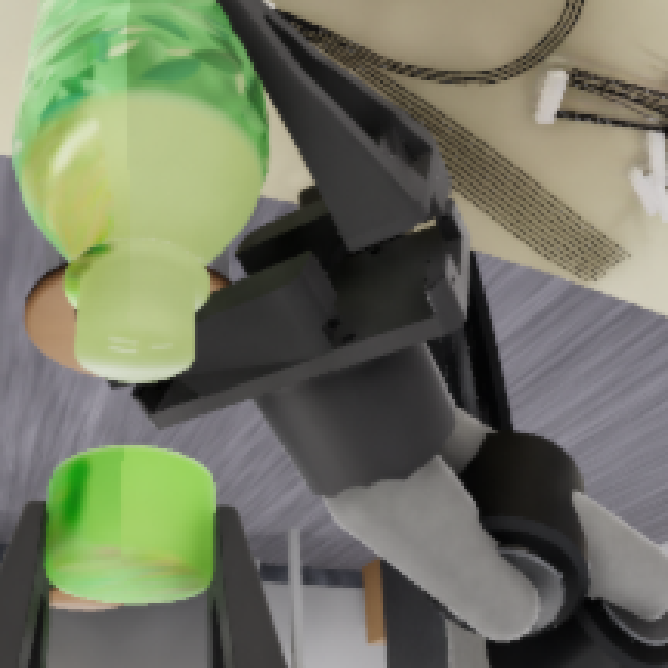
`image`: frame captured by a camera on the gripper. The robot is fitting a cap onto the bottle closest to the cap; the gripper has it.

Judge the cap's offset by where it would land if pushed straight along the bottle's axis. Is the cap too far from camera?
No

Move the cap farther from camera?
Yes

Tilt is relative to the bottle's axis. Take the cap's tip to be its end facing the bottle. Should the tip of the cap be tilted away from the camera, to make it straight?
No

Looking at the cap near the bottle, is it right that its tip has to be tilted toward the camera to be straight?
Yes

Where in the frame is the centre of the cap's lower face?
(132, 483)

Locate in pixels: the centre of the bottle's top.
(134, 354)

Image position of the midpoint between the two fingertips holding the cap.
(131, 514)

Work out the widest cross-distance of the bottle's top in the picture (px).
120 px

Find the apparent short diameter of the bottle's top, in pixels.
61 px

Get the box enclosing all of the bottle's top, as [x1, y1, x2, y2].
[74, 321, 194, 383]

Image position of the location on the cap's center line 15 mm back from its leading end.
(130, 561)

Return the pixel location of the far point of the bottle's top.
(134, 383)

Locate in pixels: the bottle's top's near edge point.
(135, 321)

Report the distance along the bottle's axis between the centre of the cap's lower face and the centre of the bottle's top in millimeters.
29.3 mm

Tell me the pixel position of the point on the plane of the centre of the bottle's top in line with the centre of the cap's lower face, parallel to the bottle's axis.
(135, 345)
